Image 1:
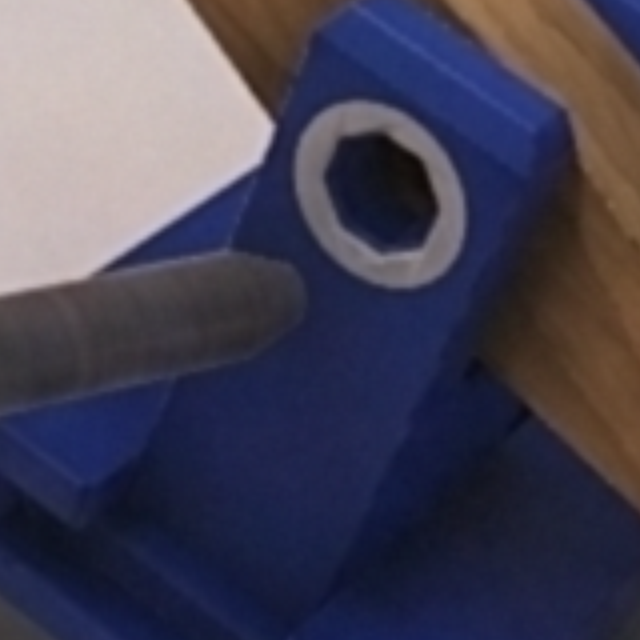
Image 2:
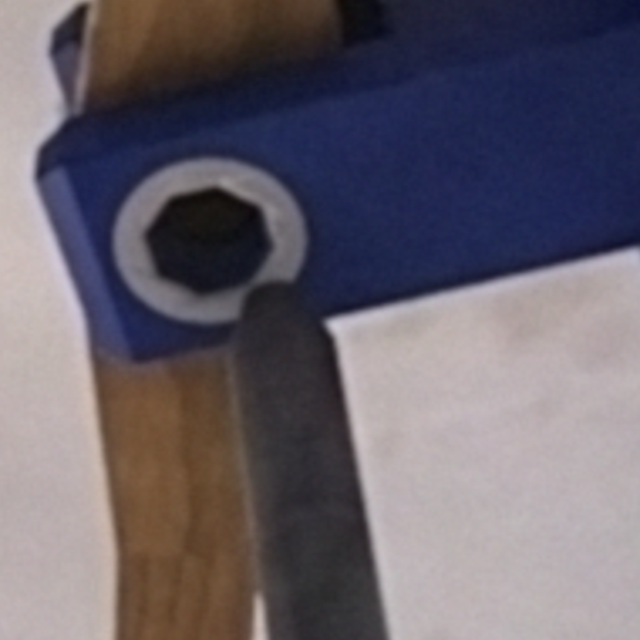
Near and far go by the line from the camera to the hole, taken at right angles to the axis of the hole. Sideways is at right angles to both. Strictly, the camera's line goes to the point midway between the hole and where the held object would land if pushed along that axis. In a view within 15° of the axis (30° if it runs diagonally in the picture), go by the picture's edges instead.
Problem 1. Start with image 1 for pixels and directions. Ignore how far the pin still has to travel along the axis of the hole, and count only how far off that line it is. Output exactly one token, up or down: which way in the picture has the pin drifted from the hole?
down
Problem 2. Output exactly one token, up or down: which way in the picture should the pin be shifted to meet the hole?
up
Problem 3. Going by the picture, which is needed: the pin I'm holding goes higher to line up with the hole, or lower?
higher
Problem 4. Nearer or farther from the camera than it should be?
farther
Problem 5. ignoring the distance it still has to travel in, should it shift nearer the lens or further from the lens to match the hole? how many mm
nearer the lens, 4 mm
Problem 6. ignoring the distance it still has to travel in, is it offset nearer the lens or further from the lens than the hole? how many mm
further from the lens, 4 mm
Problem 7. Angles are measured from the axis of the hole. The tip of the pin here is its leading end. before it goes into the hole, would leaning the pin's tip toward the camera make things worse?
yes
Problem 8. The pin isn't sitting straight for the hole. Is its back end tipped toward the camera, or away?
Away
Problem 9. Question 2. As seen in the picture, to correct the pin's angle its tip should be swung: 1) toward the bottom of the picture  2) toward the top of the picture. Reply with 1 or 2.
2
